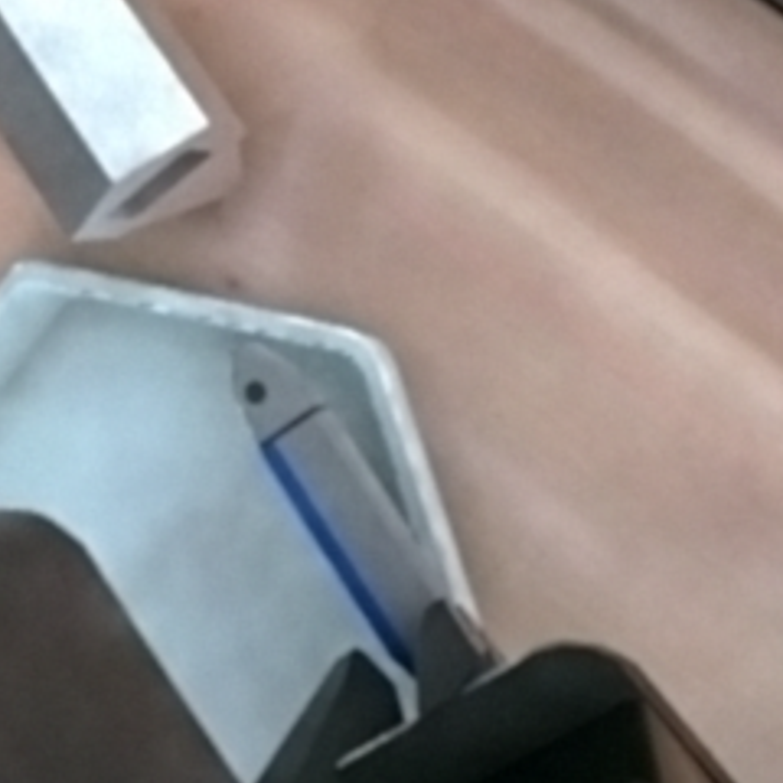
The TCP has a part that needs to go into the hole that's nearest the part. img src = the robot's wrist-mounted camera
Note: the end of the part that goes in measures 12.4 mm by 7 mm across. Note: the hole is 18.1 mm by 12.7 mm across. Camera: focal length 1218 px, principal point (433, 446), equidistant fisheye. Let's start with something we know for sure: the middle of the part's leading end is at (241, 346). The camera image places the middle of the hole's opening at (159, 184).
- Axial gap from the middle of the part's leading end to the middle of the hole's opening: 28.1 mm
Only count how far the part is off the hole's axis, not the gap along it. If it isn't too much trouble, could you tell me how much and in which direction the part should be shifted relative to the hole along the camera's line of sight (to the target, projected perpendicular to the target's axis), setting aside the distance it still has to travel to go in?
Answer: 4.9 mm toward the camera
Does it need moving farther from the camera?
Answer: No.
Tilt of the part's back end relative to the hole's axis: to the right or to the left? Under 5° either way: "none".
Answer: none
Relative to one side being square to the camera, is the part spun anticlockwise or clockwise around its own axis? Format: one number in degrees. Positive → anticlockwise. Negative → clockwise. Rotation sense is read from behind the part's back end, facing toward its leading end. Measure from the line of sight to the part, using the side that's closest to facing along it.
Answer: 18
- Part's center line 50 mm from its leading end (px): (411, 613)
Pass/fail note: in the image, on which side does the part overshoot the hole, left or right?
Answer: Left
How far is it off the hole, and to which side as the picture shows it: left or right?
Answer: 3.8 mm to the left
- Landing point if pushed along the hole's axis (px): (144, 204)
